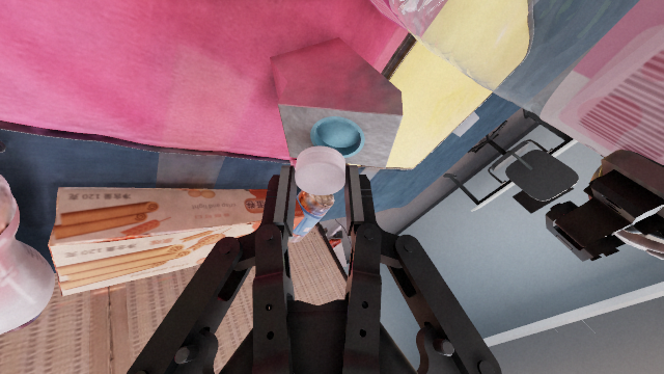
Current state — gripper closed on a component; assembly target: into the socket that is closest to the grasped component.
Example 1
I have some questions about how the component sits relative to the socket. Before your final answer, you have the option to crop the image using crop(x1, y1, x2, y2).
crop(280, 80, 390, 190)
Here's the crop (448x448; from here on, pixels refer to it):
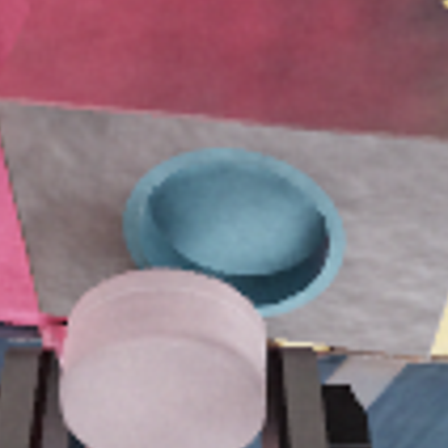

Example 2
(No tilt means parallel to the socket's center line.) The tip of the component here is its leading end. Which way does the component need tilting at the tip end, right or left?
Right

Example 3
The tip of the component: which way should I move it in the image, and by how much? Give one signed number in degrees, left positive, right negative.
-7°

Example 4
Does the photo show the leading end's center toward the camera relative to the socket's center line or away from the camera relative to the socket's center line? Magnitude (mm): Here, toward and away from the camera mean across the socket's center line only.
Away, 2.7 mm

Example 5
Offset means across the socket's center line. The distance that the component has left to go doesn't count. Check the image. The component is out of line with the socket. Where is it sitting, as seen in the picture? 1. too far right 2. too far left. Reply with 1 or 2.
2

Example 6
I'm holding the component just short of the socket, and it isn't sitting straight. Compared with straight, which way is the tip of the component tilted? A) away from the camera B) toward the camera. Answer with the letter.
A

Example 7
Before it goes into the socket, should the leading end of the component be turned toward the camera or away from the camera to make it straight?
toward
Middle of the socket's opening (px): [232, 241]
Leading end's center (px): [166, 342]
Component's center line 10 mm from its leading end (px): [164, 389]
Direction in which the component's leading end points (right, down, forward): [0.01, -0.80, 0.60]
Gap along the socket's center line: 23.3 mm
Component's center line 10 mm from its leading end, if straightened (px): [155, 390]
